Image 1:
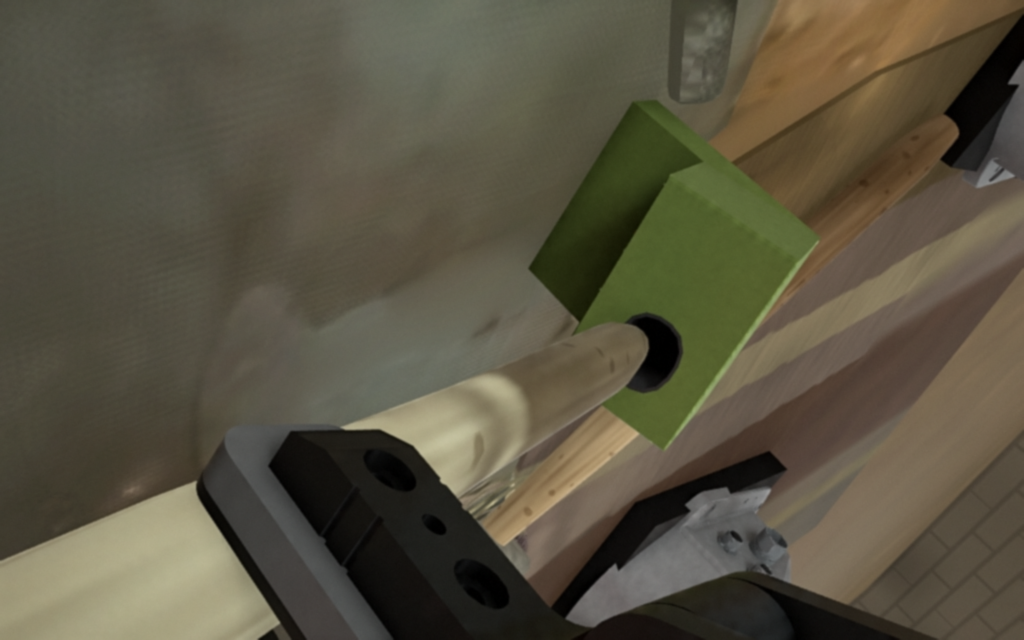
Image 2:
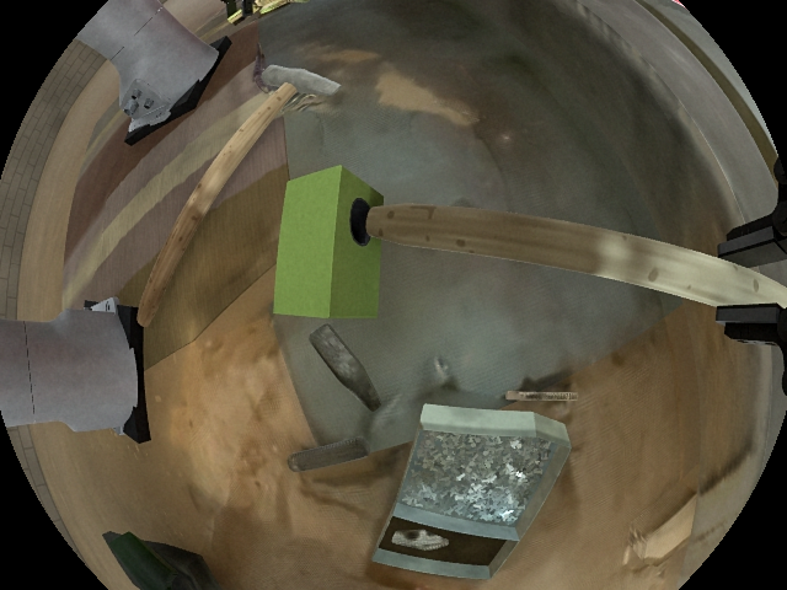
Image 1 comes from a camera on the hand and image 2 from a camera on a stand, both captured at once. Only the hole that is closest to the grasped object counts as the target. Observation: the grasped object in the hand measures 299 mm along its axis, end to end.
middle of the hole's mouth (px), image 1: (644, 353)
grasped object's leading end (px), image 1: (624, 349)
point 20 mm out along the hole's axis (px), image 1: (622, 372)
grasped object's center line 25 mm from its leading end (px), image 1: (601, 362)
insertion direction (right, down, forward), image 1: [0.43, -0.24, 0.87]
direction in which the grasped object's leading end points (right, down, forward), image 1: [0.36, -0.11, 0.93]
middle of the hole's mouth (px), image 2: (361, 221)
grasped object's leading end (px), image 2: (373, 221)
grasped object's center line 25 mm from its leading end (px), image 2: (417, 224)
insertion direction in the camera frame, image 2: [-0.90, -0.02, 0.45]
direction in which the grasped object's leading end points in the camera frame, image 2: [-0.88, -0.18, 0.45]
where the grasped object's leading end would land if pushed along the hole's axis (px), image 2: (367, 222)
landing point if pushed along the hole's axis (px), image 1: (629, 346)
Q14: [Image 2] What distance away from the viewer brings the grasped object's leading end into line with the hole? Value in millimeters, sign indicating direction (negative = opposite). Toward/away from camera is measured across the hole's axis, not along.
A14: -5.2
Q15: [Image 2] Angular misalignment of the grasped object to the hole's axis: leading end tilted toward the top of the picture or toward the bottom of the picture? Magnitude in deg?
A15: 8.6° up
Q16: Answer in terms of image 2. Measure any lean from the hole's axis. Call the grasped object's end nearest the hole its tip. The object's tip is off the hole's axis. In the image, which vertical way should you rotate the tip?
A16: Down
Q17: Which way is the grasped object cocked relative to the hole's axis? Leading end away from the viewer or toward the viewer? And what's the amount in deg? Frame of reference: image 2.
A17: 3.1° away
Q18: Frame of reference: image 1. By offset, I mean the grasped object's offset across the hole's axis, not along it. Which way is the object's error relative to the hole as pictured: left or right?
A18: Left
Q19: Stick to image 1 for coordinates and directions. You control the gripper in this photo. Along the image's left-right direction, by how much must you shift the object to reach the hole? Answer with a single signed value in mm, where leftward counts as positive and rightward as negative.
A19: -5.0 mm
